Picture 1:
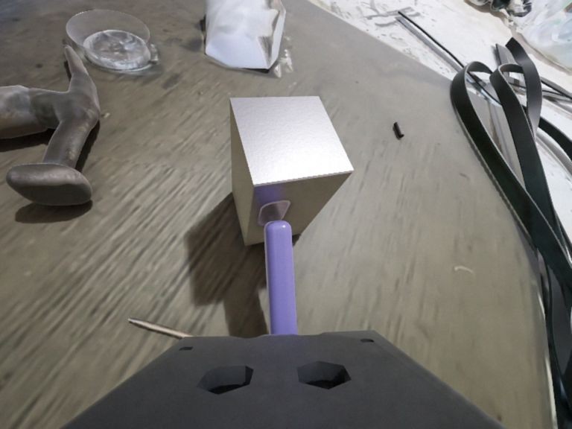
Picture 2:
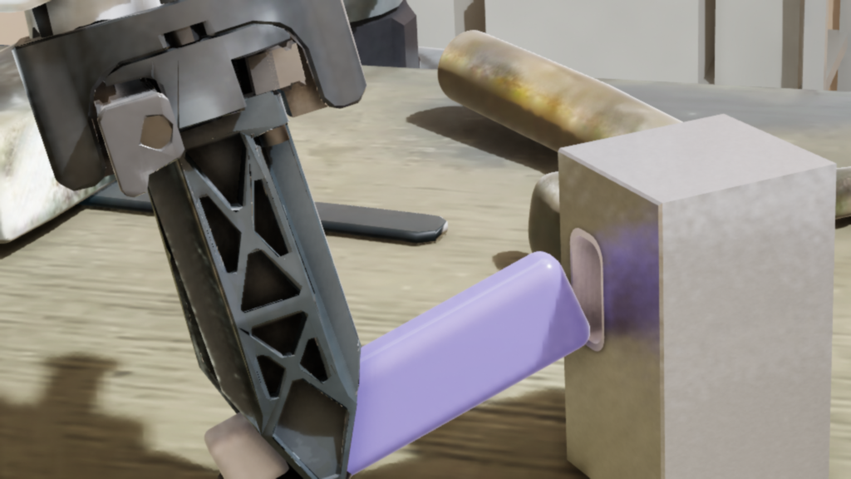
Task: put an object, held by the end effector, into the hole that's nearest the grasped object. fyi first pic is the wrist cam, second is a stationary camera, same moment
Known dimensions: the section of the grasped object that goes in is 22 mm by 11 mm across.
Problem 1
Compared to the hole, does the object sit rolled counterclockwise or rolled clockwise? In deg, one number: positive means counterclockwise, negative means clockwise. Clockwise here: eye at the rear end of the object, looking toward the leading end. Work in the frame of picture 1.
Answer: 7
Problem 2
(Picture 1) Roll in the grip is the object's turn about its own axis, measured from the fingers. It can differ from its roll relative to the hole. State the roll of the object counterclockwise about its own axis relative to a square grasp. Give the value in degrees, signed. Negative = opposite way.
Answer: -7
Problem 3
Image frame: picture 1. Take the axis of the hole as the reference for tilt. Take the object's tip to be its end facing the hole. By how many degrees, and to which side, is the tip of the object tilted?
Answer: 13° to the right
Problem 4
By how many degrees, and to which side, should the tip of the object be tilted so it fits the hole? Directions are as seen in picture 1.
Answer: 13° to the left
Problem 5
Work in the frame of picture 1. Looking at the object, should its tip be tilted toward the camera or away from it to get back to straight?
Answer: away
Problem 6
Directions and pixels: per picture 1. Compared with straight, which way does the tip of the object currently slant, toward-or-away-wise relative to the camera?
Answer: Toward the camera
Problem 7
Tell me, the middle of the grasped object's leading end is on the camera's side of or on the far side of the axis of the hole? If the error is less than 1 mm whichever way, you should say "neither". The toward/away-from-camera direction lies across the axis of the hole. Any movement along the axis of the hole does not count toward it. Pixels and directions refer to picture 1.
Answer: neither
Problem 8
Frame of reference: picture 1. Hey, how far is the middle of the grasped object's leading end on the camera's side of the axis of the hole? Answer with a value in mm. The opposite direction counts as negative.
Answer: 0.5
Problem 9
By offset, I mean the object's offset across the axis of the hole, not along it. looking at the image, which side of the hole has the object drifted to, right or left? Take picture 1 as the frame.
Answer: right
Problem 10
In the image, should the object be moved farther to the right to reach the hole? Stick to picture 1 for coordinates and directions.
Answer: No
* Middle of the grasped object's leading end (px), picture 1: (276, 221)
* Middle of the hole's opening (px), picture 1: (272, 214)
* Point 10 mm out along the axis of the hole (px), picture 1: (278, 234)
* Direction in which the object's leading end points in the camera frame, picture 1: [-0.05, -1.00, 0.04]
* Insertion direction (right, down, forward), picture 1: [-0.29, -0.90, 0.34]
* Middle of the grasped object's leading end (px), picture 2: (572, 291)
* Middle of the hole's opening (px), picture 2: (587, 289)
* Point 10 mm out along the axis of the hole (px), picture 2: (545, 300)
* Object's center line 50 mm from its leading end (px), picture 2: (361, 409)
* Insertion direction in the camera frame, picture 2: [0.90, -0.20, 0.39]
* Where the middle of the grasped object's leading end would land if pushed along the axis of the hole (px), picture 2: (588, 287)
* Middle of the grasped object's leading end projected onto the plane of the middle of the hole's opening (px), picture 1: (273, 213)
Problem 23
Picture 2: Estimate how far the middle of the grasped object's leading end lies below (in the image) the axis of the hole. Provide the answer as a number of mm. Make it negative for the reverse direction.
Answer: -0.4
